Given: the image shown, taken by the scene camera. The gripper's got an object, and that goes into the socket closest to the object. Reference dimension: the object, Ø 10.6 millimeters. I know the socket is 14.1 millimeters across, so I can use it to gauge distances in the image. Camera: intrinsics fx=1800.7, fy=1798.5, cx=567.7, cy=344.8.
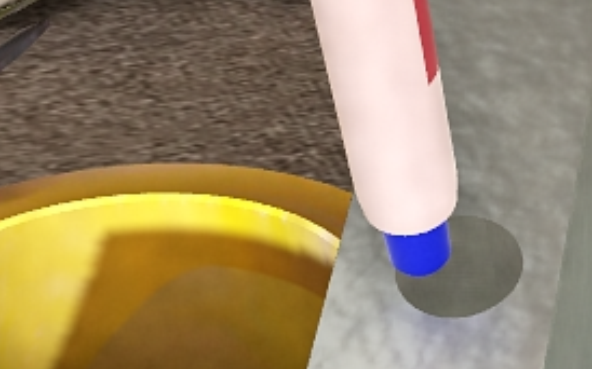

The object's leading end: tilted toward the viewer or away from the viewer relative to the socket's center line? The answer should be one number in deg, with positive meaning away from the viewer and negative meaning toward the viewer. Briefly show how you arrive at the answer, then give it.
Leading end at (421, 257)
30 mm back along its center line: (377, 40)
If it were straight, that would be at (372, 60)
The difference has a component of 19.2 px away from the viewer
At about 7.5 px/mm, that's 19.2 / 7.5 = 2.6 mm
Its rear end leans asin(2.6 / 30) = 5° that way, so its leading end points toward the viewer
So: -5
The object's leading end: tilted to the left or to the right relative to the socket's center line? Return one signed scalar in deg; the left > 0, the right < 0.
+2
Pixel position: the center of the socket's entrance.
(458, 265)
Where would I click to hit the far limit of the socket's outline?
(447, 217)
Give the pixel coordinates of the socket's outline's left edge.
(395, 280)
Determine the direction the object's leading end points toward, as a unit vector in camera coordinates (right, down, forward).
[0.08, 0.65, 0.76]
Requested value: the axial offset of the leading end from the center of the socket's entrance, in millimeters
2.8 mm
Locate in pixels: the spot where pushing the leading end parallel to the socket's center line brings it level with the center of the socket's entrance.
(425, 273)
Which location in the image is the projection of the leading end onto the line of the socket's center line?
(455, 250)
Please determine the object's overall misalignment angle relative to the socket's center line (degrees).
5 degrees
